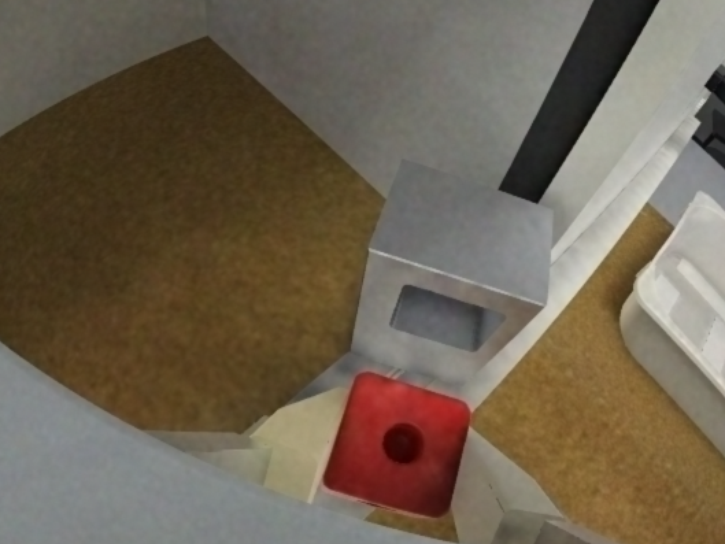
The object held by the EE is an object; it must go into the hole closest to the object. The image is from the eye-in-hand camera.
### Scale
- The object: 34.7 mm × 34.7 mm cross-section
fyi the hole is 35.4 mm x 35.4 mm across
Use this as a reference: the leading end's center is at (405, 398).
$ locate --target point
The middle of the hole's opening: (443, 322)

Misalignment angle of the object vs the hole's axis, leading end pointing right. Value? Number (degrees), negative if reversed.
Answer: 0
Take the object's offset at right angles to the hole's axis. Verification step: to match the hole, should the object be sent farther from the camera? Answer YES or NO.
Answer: YES
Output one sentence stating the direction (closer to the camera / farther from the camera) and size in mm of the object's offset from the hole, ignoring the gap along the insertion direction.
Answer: The object is 3.9 mm closer to the camera.
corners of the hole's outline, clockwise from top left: (404, 282), (509, 315), (475, 353), (388, 326)
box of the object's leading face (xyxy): [348, 365, 475, 424]
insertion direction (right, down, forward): [0.23, -0.80, 0.55]
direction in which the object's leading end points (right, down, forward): [0.24, -0.80, 0.55]
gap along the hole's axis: 31.5 mm
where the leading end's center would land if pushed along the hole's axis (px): (428, 312)
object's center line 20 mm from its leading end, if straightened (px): (389, 459)
